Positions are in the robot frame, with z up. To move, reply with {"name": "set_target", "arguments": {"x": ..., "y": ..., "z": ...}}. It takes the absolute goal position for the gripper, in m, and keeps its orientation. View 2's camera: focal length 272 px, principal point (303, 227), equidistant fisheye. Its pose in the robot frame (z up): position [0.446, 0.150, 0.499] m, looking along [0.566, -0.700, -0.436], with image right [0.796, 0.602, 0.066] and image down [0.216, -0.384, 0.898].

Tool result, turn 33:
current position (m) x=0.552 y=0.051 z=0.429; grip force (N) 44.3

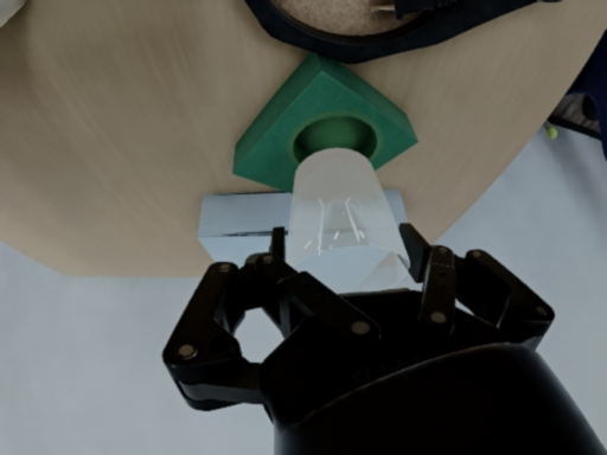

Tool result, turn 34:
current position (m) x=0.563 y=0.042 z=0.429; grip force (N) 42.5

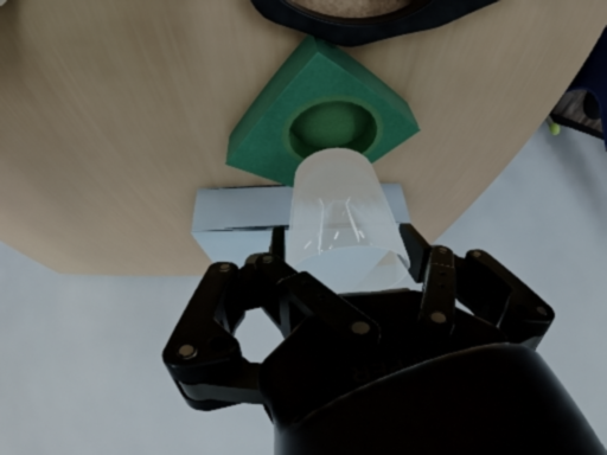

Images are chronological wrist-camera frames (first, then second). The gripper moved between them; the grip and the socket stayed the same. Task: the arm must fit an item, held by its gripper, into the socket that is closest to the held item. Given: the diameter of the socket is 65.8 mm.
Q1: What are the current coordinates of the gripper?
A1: x=0.563 y=0.042 z=0.429
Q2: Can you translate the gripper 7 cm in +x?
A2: {"name": "set_target", "arguments": {"x": 0.633, "y": 0.042, "z": 0.429}}
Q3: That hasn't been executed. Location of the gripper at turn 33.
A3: x=0.552 y=0.051 z=0.429
